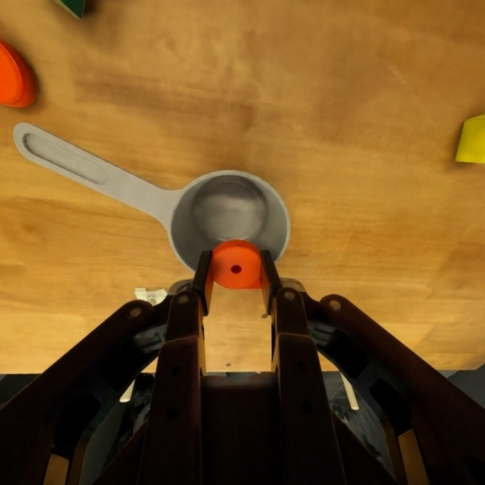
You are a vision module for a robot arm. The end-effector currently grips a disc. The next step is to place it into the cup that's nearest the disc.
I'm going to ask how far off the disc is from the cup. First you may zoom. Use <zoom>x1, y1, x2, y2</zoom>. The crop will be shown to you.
<zoom>90, 100, 340, 350</zoom>
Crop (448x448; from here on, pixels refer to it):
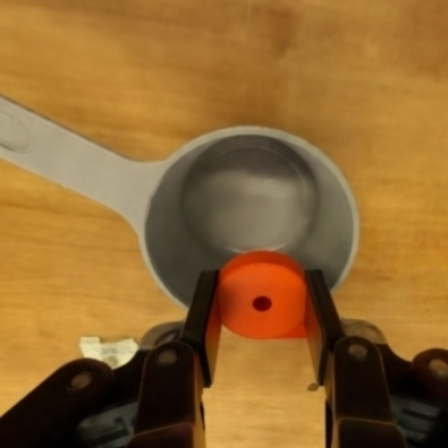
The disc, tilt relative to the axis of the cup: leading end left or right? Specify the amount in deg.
right, 1°
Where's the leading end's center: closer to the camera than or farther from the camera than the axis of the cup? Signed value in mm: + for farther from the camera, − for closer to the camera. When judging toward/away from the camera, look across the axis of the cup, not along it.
+17
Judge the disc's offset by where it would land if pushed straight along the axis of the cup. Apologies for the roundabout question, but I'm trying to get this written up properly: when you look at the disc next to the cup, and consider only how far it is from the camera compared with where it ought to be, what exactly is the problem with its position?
It's too far from the camera
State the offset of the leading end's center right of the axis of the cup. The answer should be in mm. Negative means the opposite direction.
+3
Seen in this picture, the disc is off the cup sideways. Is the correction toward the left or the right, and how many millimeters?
Toward the left, 3 mm
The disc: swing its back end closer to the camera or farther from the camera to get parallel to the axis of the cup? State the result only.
closer
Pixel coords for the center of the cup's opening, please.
[252, 244]
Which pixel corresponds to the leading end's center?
[262, 289]
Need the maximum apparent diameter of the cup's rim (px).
208 px
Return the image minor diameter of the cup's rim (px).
190 px
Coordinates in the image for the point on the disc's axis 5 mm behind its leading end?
[262, 296]
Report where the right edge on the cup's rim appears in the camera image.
[353, 240]
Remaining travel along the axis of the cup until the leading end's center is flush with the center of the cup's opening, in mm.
6 mm
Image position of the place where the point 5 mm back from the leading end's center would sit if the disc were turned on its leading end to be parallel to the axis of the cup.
[263, 296]
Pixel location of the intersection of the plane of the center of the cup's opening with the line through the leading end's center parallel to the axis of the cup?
[262, 281]
